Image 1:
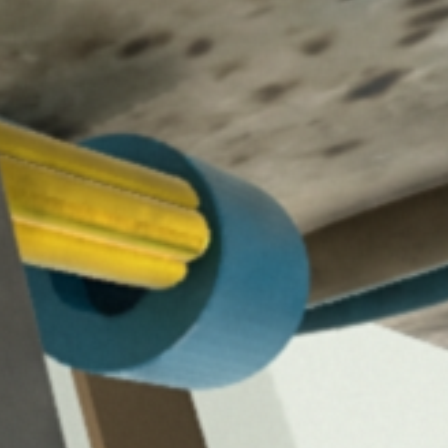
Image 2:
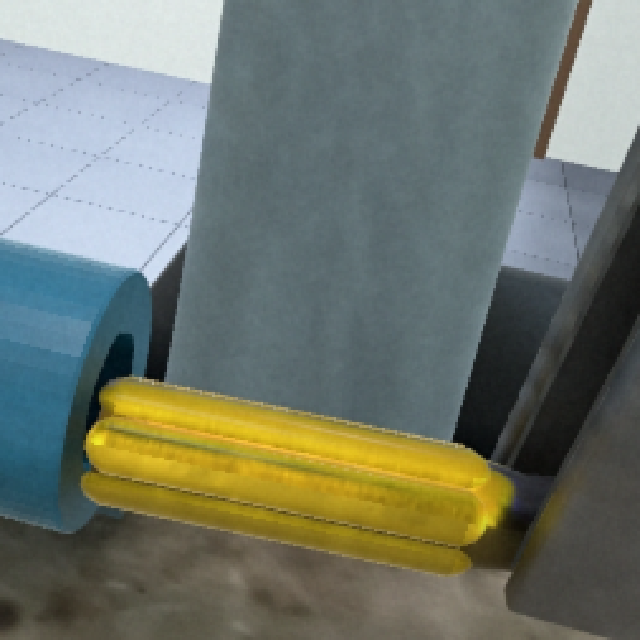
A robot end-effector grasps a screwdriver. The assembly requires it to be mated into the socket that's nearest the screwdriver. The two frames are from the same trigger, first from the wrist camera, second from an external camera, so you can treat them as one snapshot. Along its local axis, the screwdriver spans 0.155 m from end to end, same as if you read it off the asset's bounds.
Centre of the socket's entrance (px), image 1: (102,250)
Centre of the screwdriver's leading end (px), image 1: (162,234)
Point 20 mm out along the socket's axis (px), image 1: (29,227)
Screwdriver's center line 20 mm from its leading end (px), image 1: (74,211)
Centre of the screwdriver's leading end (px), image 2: (95,434)
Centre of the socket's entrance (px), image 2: (109,401)
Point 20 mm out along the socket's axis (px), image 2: (249,436)
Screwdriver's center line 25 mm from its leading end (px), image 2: (286,475)
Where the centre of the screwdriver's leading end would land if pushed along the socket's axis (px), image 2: (83,431)
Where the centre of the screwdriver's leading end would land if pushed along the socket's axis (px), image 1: (167,236)
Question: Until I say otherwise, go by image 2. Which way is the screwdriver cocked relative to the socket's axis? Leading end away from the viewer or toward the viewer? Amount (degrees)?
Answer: 6 deg toward
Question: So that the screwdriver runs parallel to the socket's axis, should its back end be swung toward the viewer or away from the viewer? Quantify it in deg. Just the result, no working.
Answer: 6 deg toward
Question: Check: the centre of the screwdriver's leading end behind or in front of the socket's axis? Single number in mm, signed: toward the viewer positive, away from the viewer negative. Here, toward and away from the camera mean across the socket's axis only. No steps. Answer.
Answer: 9
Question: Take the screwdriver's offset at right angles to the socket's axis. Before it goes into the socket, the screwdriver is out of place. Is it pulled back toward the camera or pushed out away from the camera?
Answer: Pulled back
